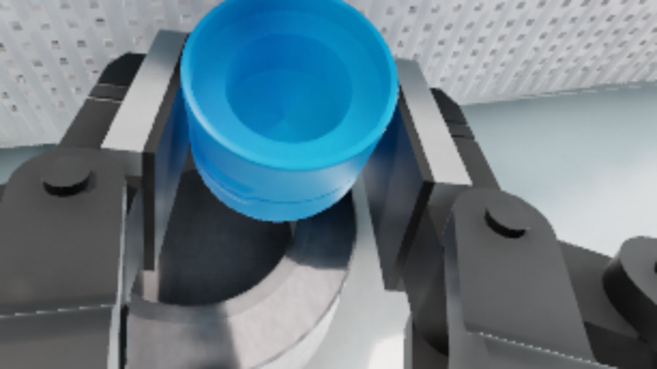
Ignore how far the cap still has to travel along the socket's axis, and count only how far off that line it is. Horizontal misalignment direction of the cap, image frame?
right
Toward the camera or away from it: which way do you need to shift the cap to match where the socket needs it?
Toward
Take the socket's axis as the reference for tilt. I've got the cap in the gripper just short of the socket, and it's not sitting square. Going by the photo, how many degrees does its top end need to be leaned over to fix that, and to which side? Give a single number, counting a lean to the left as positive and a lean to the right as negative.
2°
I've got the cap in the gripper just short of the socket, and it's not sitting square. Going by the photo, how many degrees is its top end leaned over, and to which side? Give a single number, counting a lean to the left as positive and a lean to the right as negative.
-2°
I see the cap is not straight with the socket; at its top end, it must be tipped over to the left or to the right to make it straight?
It must be tipped to the left.
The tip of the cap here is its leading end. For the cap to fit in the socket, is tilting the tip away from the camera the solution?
No
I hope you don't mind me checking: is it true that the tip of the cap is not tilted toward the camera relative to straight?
Yes
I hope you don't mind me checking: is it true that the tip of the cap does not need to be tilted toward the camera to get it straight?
No
